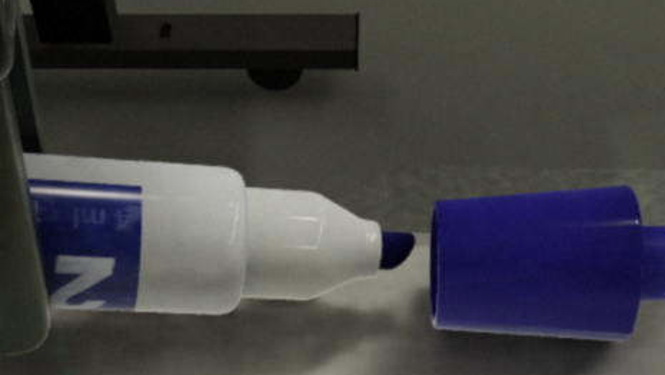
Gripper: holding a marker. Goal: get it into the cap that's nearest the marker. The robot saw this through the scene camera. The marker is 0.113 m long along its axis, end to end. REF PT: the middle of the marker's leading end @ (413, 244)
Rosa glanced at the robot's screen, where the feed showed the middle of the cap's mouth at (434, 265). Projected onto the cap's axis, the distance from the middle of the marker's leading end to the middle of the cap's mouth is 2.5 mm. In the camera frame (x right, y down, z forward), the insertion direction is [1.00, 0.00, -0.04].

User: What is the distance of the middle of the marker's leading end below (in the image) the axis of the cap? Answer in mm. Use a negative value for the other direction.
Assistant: -2.5

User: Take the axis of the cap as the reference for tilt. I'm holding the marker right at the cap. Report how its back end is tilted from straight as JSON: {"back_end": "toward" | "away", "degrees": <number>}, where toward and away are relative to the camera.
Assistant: {"back_end": "toward", "degrees": 14.6}

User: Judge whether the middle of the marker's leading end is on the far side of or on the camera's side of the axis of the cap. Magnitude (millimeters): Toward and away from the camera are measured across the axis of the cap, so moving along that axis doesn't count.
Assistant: Hard to tell from this view: somewhere between 5.0 mm to the camera's side and 6.0 mm to the far side. I'd look again from closer, or from another side.

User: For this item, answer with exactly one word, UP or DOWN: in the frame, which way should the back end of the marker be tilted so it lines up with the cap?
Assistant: DOWN

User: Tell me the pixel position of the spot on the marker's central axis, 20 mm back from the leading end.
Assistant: (252, 235)

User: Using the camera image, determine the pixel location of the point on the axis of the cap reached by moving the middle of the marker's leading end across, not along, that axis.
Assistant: (413, 265)

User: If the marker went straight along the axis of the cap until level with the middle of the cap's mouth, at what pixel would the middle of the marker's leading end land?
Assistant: (433, 244)
